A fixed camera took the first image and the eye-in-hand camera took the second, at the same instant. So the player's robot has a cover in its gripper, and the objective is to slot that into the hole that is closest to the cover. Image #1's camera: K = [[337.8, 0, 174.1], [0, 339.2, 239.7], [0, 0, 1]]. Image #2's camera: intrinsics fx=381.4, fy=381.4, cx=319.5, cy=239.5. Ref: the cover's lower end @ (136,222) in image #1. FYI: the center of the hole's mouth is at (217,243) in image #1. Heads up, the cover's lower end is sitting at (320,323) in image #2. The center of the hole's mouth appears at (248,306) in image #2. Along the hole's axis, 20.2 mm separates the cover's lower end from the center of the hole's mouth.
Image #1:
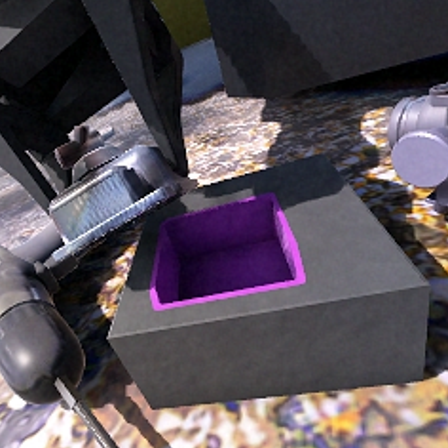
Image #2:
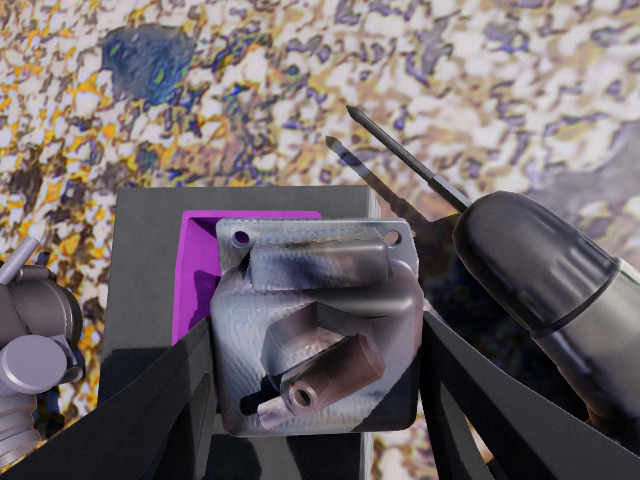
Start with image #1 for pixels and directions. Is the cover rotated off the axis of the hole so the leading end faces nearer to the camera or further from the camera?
nearer
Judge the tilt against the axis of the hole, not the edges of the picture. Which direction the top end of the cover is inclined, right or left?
It is inclined to the left.
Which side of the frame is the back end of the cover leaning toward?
Left
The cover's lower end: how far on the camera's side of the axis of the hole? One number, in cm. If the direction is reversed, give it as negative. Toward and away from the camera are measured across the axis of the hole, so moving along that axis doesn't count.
-1.04
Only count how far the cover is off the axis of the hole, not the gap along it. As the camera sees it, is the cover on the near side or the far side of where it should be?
the far side
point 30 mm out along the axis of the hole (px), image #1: (199,186)
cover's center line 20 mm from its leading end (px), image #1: (114,184)
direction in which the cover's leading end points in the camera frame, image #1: [0.49, 0.87, 0.08]
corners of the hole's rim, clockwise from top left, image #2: (185,217), (330,218), (321,410), (171,390)
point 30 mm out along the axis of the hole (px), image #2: (207,313)
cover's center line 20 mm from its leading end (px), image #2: (321,361)
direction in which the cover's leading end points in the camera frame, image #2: [-0.01, -0.28, 0.96]
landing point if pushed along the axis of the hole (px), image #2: (333,317)
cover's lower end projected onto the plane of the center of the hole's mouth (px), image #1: (151,256)
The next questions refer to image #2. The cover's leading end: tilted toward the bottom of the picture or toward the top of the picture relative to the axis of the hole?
up
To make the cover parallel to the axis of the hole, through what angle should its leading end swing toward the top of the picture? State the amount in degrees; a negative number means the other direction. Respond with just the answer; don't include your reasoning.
-25
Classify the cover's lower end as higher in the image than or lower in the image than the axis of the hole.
lower
